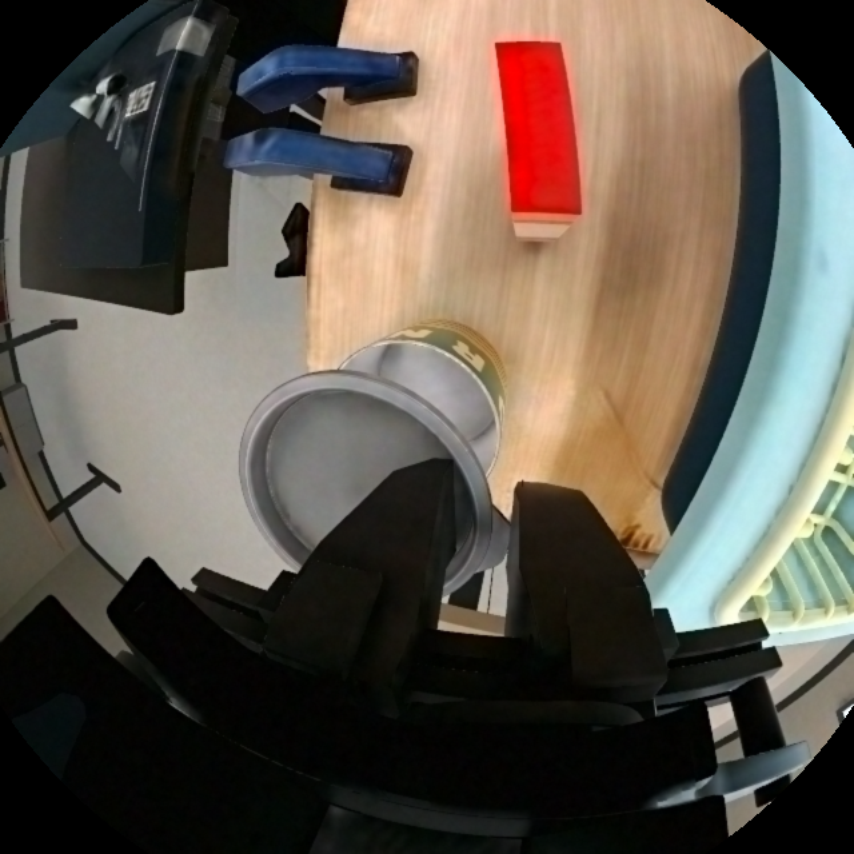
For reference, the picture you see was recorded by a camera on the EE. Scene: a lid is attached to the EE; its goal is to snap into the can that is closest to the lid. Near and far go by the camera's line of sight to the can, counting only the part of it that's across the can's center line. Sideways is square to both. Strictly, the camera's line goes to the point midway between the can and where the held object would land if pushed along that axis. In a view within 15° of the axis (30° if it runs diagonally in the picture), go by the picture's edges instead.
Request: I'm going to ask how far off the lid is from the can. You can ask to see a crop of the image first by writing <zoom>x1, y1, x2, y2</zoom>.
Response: <zoom>210, 300, 580, 670</zoom>
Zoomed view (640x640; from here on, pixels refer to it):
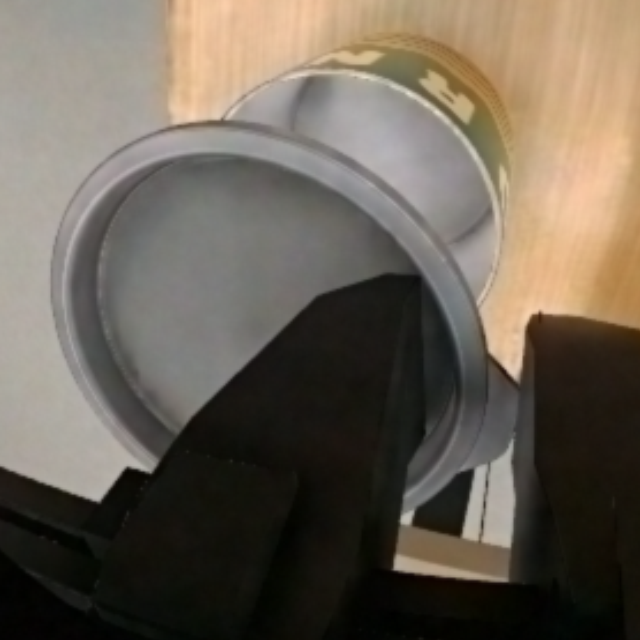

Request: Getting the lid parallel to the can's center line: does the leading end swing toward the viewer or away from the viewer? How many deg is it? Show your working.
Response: If it were straight, the lid would be seen about 44° from end-on
It's seen about 39° from end-on
Its rear end leans 44 - 39 = 5° toward the viewer, so its leading end points away from the viewer
=> toward, 5°

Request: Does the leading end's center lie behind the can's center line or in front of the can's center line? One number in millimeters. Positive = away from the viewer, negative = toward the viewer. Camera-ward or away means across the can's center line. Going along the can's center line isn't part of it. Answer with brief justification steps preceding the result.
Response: Leading end at (263, 336), can at (338, 229)
Gap along the axis ≈ 36.8 mm
Pushed straight in, it lands at (339, 229)
Its miss has a component of 0.9 px toward the viewer
Scale that way ≈ 4.28 px/mm
Offset = 0.9 / 4.28 = 0.2 mm
=> -0.2
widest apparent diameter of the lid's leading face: 385 px
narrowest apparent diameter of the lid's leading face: 305 px
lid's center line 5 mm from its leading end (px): (250, 353)
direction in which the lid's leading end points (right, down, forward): [0.21, -0.35, 0.91]
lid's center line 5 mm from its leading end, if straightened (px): (249, 355)
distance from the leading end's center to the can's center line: 0.2 mm
